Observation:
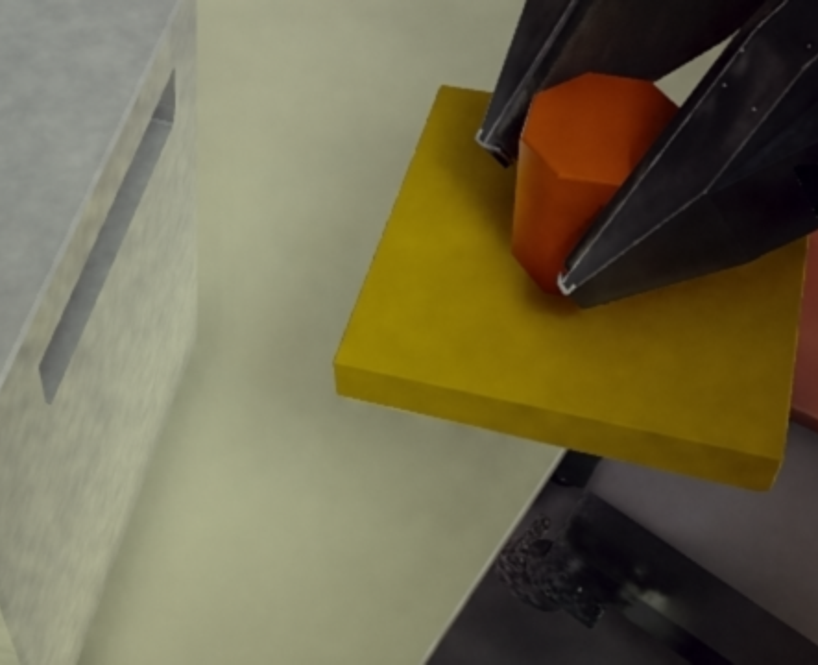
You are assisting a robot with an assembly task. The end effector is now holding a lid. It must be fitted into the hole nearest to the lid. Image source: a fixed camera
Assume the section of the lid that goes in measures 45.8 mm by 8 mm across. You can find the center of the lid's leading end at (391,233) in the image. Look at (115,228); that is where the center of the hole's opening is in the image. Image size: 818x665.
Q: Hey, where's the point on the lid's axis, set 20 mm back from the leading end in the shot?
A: (559,264)
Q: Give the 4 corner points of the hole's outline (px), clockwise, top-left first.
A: (174,66), (175,119), (47,412), (38,366)
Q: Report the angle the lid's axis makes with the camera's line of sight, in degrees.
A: 78.3°
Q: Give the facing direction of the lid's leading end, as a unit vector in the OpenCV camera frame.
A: [-0.94, -0.20, 0.27]
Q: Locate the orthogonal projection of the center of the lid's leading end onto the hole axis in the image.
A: (376,293)
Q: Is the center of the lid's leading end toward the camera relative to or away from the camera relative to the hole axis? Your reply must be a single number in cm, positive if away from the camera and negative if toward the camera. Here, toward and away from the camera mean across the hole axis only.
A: 0.2
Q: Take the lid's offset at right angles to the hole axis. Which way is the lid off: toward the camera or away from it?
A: Away from the camera, 2 mm.
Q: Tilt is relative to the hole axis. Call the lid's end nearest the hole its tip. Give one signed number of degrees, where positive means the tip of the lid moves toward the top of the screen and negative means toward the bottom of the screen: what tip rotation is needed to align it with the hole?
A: 2.8
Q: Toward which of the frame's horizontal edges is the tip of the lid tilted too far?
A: Toward the bottom edge
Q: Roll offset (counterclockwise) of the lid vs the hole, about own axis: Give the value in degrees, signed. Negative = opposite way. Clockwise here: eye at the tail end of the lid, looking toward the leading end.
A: -1.4
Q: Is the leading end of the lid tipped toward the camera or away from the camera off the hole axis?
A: Away
